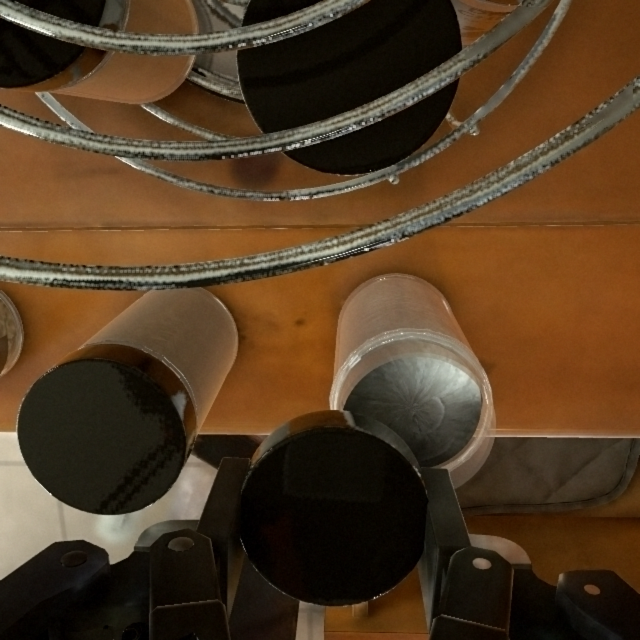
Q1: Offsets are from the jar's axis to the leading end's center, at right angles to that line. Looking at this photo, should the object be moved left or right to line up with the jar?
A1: It should be moved right.
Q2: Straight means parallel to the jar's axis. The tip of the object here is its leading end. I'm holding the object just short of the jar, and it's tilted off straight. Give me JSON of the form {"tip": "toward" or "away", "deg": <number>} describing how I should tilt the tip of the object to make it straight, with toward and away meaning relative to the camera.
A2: {"tip": "toward", "deg": 5}
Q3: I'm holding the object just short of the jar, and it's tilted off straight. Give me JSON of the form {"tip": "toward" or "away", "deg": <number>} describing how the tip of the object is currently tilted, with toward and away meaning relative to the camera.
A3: {"tip": "away", "deg": 5}
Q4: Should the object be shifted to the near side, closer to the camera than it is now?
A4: Yes
